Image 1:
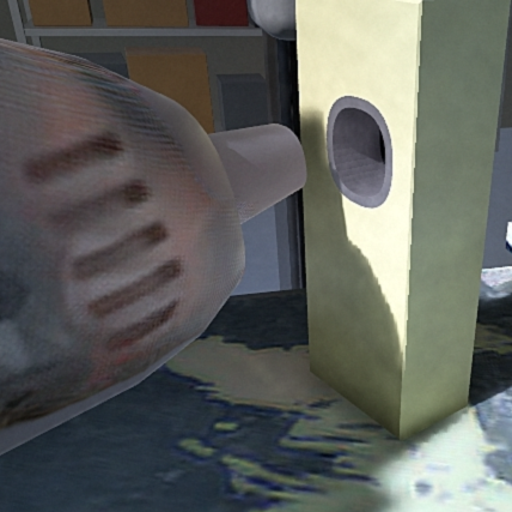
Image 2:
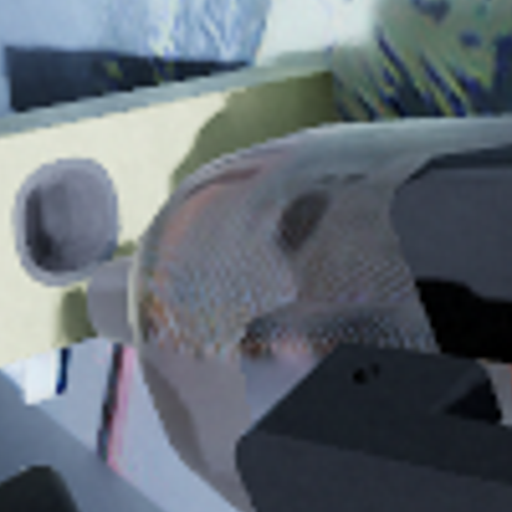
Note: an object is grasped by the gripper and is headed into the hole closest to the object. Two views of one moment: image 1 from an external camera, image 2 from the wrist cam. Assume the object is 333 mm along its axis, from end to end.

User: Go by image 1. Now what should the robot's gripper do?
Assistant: Tilt the object's back end 8° up in the image and 2° away from the camera, pivoting on its leading end. Move the object 0.002 m down in the image and 0.015 m towards the camera. Then slide it straight in.
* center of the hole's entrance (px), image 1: (358, 153)
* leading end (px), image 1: (285, 156)
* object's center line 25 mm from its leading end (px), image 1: (198, 188)
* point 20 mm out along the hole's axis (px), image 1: (288, 166)
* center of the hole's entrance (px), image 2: (67, 221)
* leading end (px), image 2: (118, 299)
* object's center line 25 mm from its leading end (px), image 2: (205, 304)
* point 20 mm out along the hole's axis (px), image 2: (124, 232)
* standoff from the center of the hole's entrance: 0.011 m
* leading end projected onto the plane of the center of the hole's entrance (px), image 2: (87, 291)
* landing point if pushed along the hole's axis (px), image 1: (321, 150)

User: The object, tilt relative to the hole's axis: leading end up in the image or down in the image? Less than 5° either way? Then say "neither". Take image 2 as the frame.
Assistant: down
